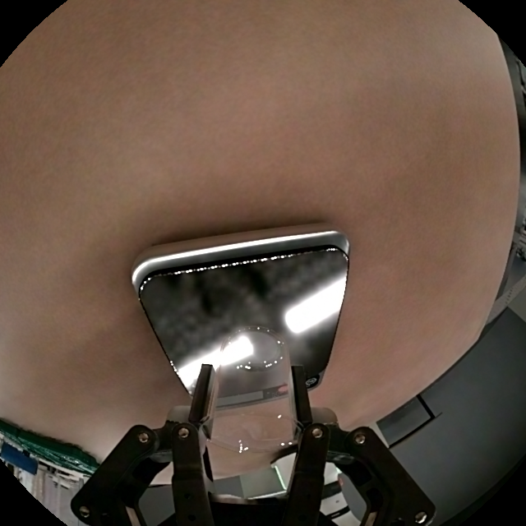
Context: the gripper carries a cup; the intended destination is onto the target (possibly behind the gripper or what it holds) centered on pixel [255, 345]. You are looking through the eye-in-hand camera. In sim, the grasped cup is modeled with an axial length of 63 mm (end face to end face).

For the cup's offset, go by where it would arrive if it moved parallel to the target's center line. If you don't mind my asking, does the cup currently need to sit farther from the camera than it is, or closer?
farther
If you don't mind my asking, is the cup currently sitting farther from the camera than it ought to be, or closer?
closer
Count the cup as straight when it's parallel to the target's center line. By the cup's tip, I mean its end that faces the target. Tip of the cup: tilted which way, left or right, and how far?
12.2° to the right
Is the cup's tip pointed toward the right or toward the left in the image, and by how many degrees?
Toward the right, 12.2°
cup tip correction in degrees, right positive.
-12.2
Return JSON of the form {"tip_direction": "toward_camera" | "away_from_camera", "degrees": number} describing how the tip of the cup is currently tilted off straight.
{"tip_direction": "away_from_camera", "degrees": 7.2}
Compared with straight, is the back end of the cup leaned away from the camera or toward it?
Toward the camera
